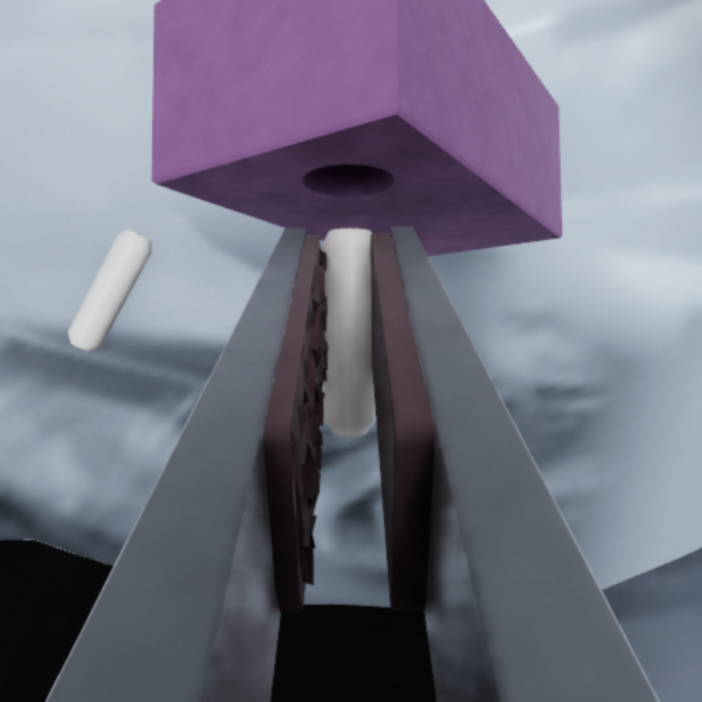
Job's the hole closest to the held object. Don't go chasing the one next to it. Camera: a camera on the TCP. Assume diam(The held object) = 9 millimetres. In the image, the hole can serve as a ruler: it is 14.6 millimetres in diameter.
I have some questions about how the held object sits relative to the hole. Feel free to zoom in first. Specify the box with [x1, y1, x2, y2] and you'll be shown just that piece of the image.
[170, 80, 530, 440]
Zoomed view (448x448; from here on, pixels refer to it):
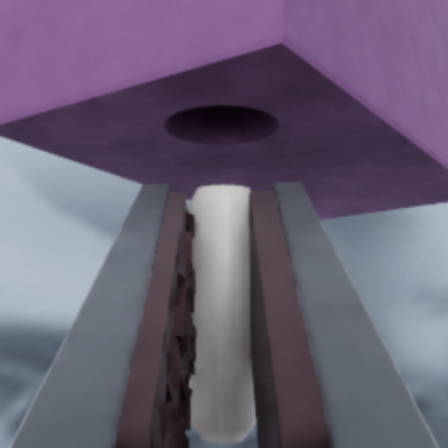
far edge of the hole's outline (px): x=221, y=145
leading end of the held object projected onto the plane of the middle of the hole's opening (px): x=223, y=126
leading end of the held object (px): x=223, y=185
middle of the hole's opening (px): x=221, y=126
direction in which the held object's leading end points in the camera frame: [0.00, -1.00, -0.05]
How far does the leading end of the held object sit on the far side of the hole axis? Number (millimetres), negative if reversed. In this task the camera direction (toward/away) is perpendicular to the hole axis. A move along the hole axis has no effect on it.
0.0
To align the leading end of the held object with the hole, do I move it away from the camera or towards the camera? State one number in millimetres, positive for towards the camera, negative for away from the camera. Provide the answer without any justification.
0.0
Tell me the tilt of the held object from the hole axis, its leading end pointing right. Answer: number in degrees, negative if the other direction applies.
0
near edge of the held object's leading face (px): x=223, y=180
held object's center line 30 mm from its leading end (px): x=223, y=418
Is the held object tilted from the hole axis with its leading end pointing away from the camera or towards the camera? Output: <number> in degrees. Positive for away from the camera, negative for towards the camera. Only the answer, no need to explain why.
-7
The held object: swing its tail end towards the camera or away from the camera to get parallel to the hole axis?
towards
